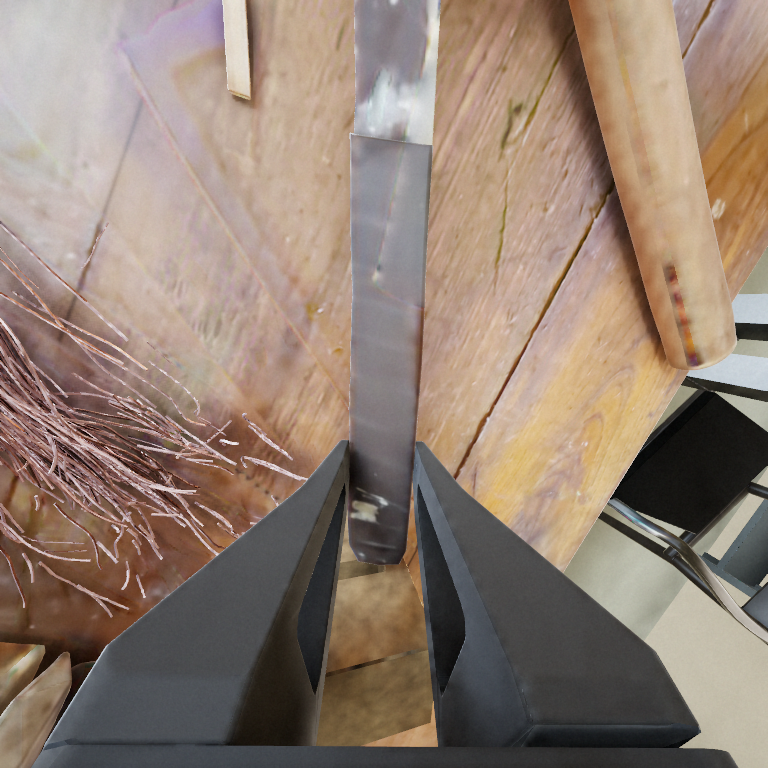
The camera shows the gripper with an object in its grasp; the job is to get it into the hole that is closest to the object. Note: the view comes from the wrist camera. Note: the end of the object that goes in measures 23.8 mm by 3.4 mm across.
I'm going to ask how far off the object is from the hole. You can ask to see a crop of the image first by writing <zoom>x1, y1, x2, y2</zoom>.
<zoom>170, 320, 490, 640</zoom>
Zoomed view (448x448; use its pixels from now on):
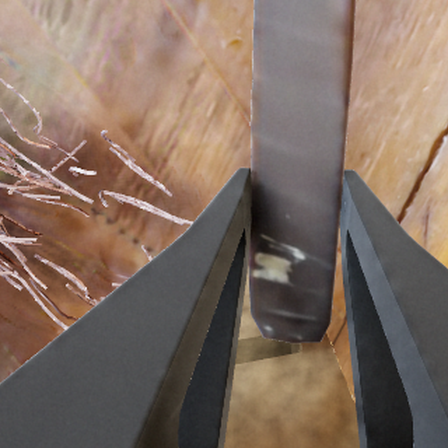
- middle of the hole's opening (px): (252,348)
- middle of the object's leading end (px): (287,339)
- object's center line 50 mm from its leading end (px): (293,179)
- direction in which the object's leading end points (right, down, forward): [-0.04, 0.97, 0.25]
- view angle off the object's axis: 45°
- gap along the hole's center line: 3.0 mm
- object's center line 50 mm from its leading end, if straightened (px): (294,178)
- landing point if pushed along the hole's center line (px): (287,348)

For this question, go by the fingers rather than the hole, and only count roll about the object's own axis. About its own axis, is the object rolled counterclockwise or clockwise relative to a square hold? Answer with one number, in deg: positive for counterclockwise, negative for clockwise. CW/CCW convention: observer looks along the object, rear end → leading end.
-10

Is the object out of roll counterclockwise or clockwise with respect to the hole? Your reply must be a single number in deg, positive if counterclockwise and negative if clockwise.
-24

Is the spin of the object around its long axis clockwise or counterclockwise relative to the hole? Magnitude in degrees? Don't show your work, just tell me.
clockwise, 24°

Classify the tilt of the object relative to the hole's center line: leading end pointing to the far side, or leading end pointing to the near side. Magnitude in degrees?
0°

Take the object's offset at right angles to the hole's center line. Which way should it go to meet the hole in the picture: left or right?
Left

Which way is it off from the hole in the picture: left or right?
Right
